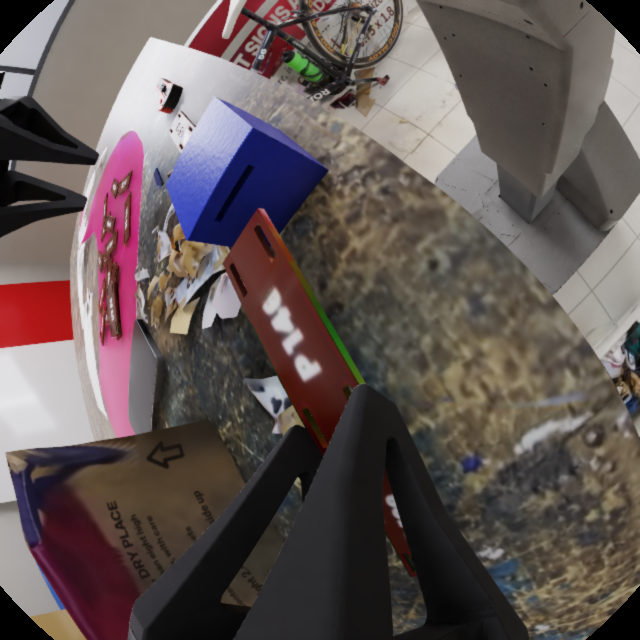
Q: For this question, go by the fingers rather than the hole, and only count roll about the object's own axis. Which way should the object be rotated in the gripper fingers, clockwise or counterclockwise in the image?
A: Clockwise

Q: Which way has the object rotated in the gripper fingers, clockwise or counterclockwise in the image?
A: Counterclockwise

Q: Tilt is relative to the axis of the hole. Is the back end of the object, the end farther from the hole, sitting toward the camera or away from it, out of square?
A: Away from it

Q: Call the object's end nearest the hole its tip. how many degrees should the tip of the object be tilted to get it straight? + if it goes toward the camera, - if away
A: -8°

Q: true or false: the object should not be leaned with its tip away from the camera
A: false

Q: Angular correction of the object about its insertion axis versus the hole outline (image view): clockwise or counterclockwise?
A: clockwise

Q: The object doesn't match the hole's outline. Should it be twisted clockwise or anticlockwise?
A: clockwise

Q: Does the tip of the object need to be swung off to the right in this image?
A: No.

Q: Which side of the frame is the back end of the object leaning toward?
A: Left

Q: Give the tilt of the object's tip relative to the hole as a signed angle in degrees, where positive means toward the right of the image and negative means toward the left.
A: +4°

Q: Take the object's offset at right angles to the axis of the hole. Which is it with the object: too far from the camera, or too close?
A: Too close to the camera, 2.1 mm.

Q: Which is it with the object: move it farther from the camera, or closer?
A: Move it farther from the camera, 2.1 mm.

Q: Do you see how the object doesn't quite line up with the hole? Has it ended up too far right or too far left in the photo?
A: It's ended up too far left.

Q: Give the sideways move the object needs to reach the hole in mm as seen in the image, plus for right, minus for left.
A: +6.4 mm

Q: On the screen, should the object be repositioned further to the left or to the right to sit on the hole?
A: It should be repositioned further to the right.
